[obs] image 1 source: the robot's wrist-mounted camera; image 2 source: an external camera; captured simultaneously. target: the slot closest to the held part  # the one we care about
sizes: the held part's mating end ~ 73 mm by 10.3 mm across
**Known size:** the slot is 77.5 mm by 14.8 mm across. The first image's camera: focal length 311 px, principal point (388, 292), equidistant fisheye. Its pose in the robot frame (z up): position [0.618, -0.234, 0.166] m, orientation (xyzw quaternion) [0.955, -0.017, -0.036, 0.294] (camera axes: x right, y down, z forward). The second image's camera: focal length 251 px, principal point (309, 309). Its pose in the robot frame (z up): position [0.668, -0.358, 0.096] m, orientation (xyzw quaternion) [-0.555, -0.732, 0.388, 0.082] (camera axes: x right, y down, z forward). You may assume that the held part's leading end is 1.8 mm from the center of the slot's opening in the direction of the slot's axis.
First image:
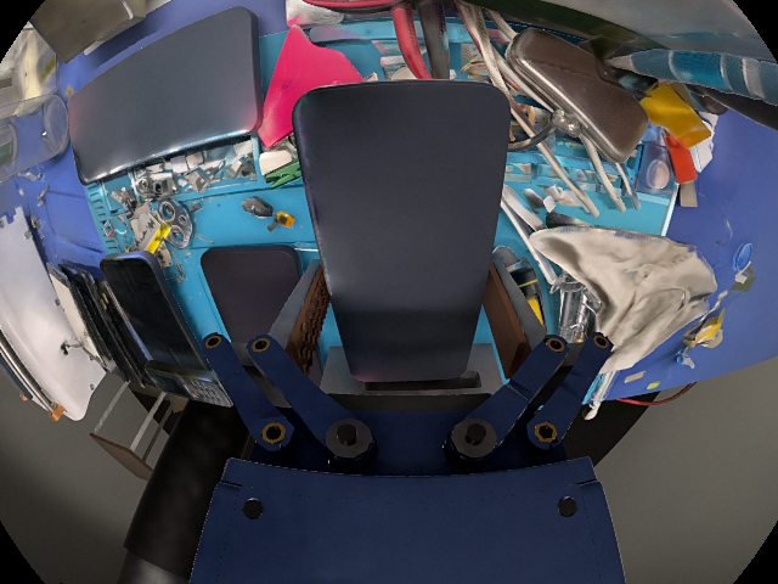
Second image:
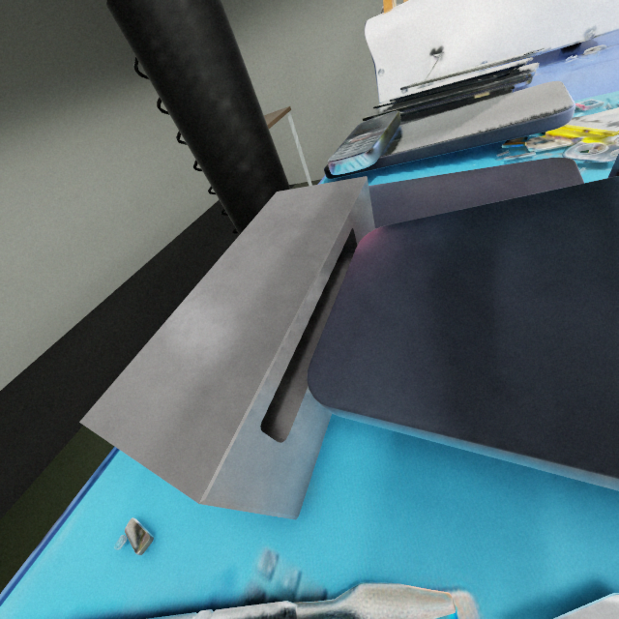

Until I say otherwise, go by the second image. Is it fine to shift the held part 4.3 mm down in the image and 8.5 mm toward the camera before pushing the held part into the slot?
No. Swing the held part's back end 5° down in the image and 7° away from the camera, pivoting on its leading end. Then make that move, and push it straight in.
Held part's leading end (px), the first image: (408, 375)
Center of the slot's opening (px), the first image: (421, 381)
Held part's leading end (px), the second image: (341, 303)
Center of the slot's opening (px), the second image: (325, 315)
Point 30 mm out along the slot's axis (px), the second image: (425, 325)
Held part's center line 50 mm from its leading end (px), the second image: (528, 297)
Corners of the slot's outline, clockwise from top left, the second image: (353, 226), (359, 256), (284, 446), (258, 429)
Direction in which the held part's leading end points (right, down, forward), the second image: [-0.81, 0.02, 0.58]
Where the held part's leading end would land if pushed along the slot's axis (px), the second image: (336, 303)
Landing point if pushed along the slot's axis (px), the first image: (408, 376)
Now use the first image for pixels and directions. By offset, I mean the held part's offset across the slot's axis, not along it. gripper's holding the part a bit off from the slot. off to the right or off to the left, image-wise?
to the left
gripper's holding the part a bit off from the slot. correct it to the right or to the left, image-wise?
to the right
